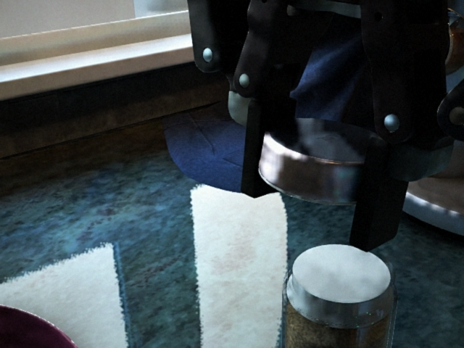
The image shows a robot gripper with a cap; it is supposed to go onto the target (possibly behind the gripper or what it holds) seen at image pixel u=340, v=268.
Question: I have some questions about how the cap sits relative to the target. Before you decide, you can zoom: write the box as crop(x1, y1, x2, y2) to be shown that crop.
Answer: crop(180, 98, 430, 348)
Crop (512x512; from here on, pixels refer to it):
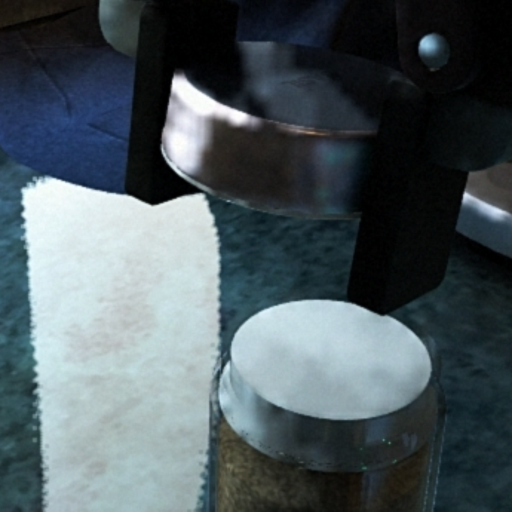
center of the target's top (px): (329, 350)
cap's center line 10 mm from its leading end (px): (297, 108)
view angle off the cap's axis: 67°
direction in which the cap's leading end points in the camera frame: [-0.10, 0.91, 0.41]
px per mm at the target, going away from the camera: 3.2
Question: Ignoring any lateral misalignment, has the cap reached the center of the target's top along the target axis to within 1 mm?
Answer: no
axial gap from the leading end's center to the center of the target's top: 37.7 mm
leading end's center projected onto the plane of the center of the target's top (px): (280, 339)
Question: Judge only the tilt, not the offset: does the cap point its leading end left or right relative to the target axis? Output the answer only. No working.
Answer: left
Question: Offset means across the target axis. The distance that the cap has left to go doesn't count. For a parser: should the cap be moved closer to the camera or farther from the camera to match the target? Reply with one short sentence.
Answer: It should be moved closer to the camera.
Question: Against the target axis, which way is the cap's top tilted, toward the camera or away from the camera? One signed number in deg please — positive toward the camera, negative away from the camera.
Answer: -3
